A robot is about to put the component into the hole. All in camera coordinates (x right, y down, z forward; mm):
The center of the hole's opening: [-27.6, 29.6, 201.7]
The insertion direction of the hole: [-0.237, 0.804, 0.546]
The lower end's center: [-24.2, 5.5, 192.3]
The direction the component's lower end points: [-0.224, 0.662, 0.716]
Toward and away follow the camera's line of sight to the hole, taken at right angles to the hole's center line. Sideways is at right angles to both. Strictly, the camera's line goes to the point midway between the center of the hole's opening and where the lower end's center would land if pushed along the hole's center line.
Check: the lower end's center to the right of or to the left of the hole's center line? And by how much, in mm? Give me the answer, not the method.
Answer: 3 mm left
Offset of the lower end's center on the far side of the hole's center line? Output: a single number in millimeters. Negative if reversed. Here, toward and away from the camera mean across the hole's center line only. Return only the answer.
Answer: 6
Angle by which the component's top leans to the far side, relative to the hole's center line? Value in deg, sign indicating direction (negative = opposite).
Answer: -13
